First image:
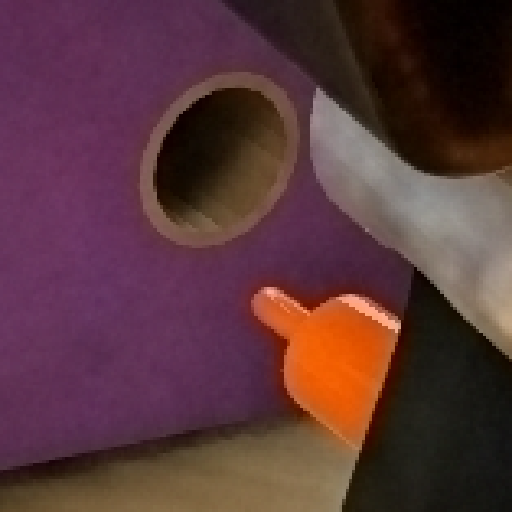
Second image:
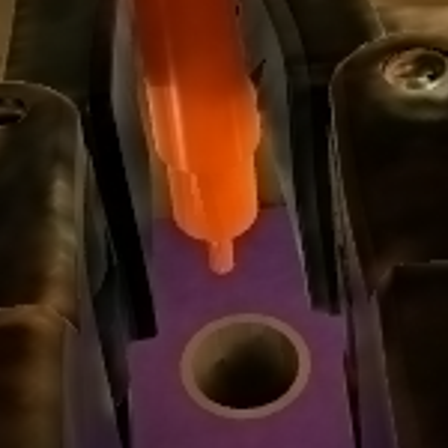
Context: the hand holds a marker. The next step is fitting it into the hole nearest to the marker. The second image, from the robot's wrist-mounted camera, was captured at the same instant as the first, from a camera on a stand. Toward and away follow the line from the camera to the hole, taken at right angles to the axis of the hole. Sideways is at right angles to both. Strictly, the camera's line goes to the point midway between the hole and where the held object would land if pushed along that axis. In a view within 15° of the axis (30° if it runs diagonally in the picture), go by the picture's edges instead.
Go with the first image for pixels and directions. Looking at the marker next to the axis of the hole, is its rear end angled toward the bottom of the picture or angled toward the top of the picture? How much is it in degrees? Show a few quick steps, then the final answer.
Leading end at (259, 297)
10 mm back along its center line: (342, 355)
If it were straight, that would be at (342, 357)
The difference has a component of 1.8 px toward the top of the picture
At about 14.81 px/mm, that's 1.8 / 14.81 = 0.1 mm
Its rear end leans asin(0.1 / 10) = 1° that way, so its leading end points toward the bottom of the picture
Answer: 1° up
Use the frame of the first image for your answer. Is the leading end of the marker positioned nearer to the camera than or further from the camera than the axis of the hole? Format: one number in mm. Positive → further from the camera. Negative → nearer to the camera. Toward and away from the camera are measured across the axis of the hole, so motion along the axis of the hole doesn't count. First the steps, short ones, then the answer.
The first image: leading end at (259, 297), hole at (221, 160)
The second image: leading end at (222, 269), hole at (245, 364)
Let g be the gap along the axis, d the offset away from the first image's camera, and s the offset downward in the first image
s ≈ 6.4 mm
In the first image it looks 7.7 mm out along the axis: 0.66 g + 0.75 d - 0.02 s = 7.7
In the second image it looks -0.9 mm across the axis (right is positive): -0.79 d + 0.61 s = -0.9
Solving: g = 5.0 mm, d = 6.1 mm
Answer: +6.1
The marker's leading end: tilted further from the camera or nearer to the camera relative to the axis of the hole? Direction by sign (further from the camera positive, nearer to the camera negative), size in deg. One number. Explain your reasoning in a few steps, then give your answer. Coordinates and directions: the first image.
Leading end at (259, 297)
10 mm back along its center line: (342, 355)
If it were straight, that would be at (342, 357)
The difference has a component of 1.5 px nearer to the camera
At about 10.12 px/mm, that's 1.5 / 10.12 = 0.1 mm
Its rear end leans asin(0.1 / 10) = 1° that way, so its leading end points further from the camera
Answer: +1
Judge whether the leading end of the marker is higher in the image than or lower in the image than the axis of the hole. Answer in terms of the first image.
Lower
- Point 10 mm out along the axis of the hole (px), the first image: (302, 214)
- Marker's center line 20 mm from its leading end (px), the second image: (203, 136)
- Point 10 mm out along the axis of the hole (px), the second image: (235, 301)
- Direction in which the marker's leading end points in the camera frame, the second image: [0.15, 0.76, 0.63]
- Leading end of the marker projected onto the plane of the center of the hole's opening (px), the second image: (227, 300)
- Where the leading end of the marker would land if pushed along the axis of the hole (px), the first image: (220, 269)
